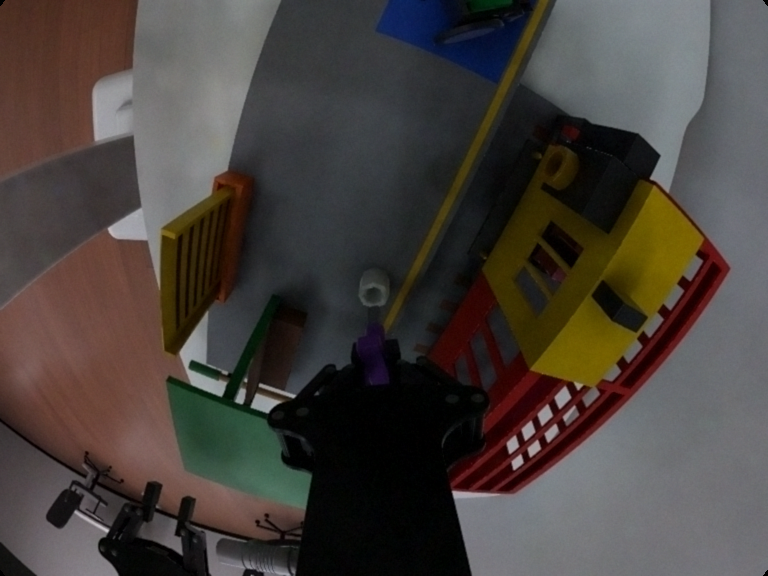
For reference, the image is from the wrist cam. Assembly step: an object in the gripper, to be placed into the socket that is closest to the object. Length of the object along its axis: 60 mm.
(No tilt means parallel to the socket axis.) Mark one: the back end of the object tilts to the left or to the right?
right
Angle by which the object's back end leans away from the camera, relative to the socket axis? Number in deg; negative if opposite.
-1
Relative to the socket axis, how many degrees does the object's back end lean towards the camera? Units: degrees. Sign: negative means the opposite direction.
+1
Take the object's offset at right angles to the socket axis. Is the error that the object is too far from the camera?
No
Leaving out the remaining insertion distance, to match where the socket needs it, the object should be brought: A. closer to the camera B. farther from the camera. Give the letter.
B
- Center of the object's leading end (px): (374, 309)
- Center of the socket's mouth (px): (373, 295)
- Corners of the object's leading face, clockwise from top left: (368, 306), (377, 303), (380, 311), (370, 314)
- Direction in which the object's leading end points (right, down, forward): [-0.05, -0.50, 0.86]
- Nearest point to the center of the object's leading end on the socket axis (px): (372, 317)
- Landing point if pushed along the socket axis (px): (375, 287)
